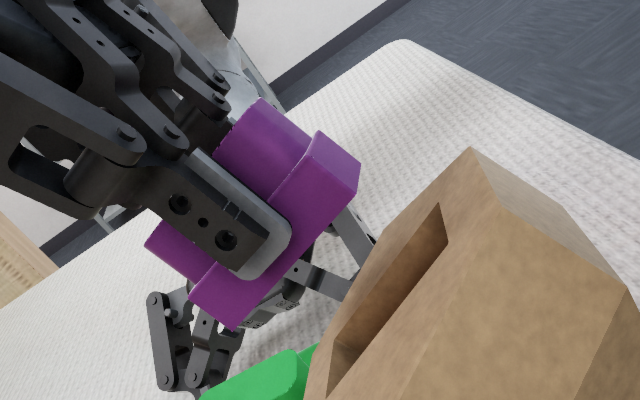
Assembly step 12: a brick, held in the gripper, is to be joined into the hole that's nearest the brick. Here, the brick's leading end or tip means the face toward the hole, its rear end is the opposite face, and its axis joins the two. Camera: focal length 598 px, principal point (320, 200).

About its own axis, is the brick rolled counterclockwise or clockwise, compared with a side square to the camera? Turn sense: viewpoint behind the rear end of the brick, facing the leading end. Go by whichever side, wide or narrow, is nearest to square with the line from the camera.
Clockwise

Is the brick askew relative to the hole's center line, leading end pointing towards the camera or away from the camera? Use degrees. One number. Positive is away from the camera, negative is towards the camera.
3

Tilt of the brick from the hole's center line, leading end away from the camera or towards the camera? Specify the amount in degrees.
3 degrees away

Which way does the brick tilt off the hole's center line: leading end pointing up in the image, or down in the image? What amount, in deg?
6 degrees down

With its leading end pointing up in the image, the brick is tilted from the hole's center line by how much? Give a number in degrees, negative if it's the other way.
-6

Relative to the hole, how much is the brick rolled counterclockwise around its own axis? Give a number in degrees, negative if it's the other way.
-1

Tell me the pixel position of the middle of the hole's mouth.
(383, 298)

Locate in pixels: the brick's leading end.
(297, 246)

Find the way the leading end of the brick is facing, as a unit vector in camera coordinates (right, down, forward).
[0.78, 0.61, 0.14]

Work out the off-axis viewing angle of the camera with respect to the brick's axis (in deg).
81

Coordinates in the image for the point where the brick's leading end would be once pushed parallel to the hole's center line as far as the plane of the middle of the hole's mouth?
(383, 298)

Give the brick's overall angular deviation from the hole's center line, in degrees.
7
